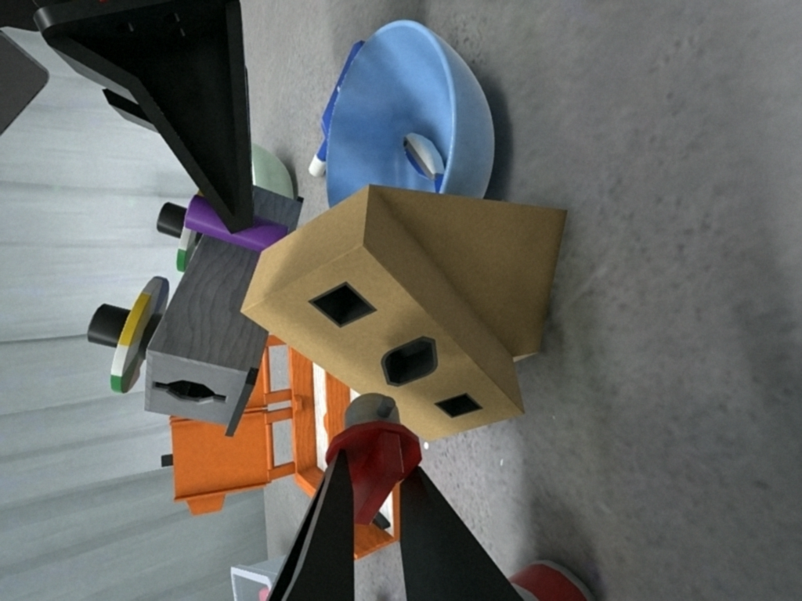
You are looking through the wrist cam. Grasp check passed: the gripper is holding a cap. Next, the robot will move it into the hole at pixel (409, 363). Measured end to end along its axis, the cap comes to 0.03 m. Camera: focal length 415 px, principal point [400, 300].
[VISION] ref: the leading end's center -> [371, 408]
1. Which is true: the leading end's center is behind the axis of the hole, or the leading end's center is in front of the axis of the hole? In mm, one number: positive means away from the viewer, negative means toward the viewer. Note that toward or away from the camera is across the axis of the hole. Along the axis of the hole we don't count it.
-7.7
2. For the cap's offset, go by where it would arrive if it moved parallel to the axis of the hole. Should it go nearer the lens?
No
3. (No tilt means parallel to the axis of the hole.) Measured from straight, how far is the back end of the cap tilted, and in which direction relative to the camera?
14°, toward the camera
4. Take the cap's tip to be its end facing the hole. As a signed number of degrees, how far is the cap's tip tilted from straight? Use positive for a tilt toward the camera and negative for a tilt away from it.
-14°
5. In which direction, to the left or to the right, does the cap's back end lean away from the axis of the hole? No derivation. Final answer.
Right
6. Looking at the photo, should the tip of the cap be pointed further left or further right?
It should be pointed further right.
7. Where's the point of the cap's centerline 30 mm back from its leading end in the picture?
[377, 498]
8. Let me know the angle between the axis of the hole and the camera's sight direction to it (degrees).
55 degrees
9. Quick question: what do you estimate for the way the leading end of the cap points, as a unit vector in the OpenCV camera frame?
[-0.11, -0.55, 0.83]
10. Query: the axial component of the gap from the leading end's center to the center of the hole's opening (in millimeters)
22.5 mm
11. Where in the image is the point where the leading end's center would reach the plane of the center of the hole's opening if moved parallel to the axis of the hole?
[374, 350]
